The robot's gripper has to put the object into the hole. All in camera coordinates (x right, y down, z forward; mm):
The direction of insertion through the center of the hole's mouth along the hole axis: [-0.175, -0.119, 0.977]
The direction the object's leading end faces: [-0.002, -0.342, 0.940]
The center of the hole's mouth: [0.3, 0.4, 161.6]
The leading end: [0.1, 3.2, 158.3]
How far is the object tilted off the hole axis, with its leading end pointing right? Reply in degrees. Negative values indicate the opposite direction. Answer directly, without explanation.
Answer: 9.7

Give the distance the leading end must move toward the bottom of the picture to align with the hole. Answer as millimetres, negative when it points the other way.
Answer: -2.5

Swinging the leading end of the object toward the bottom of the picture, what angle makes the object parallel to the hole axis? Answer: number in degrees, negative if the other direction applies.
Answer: 13.1

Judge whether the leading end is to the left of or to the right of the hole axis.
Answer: left
